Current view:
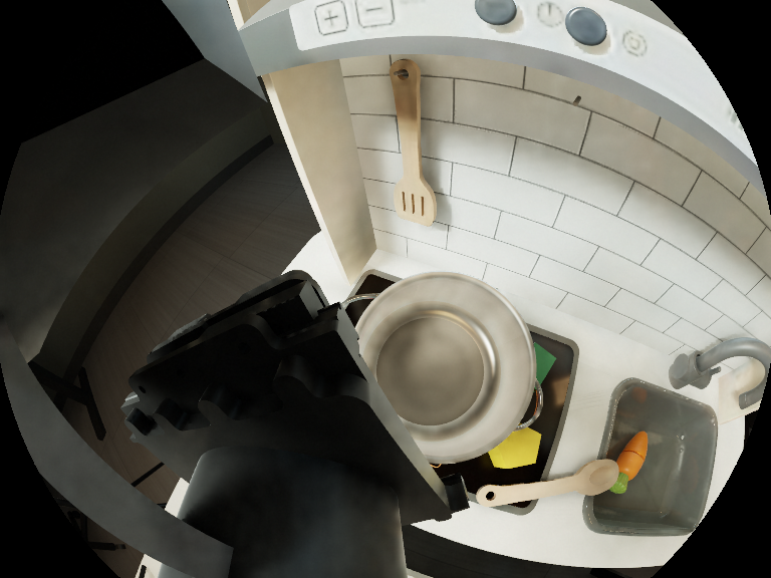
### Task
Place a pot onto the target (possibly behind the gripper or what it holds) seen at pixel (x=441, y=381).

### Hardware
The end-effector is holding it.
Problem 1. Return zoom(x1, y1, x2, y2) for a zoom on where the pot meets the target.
zoom(210, 108, 680, 578)
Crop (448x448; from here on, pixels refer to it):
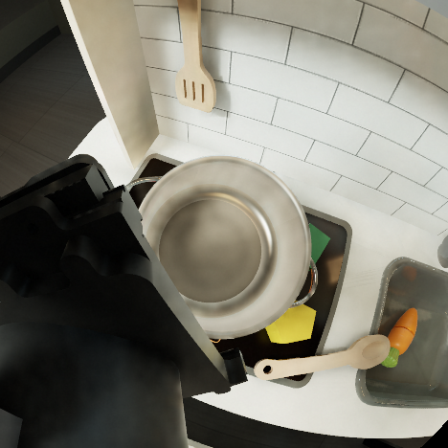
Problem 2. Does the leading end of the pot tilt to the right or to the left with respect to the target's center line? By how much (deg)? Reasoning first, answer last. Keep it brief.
Leading end at (212, 250)
50 mm back along its center line: (228, 244)
If it were straight, that would be at (214, 228)
The difference has a component of 12.4 px to the right
At about 1.55 px/mm, that's 12.4 / 1.55 = 8.0 mm
Its tail end leans asin(8.0 / 50) = 9° that way, so its leading end points to the left
So: Left, 9 degrees
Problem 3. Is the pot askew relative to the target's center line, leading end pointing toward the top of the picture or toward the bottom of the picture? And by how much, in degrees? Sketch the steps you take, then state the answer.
Leading end at (212, 250)
50 mm back along its center line: (228, 244)
If it were straight, that would be at (214, 228)
The difference has a component of 15.9 px toward the bottom of the picture
At about 1.46 px/mm, that's 15.9 / 1.46 = 10.9 mm
Its tail end leans asin(10.9 / 50) = 13° that way, so its leading end points toward the top of the picture
So: Up, 13 degrees
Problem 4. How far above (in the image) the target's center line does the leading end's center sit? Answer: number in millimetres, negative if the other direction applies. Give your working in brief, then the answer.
Leading end at (212, 250), target at (220, 260)
Gap along the axis ≈ 57.1 mm
Pushed straight on, it lands at (210, 266)
Its miss has a component of 4.8 px toward the bottom of the picture
Scale that way ≈ 0.93 px/mm
Offset = 4.8 / 0.93 = 5.2 mm
So: -5.2
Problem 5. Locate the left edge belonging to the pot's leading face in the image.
(150, 252)
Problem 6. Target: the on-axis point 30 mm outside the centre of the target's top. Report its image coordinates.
(222, 252)
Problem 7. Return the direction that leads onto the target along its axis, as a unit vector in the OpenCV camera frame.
[0.12, 0.56, 0.82]
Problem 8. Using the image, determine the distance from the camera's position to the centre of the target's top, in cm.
27.2 cm
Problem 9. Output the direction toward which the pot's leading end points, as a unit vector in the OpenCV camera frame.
[-0.04, 0.37, 0.93]
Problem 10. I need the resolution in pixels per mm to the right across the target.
1.0
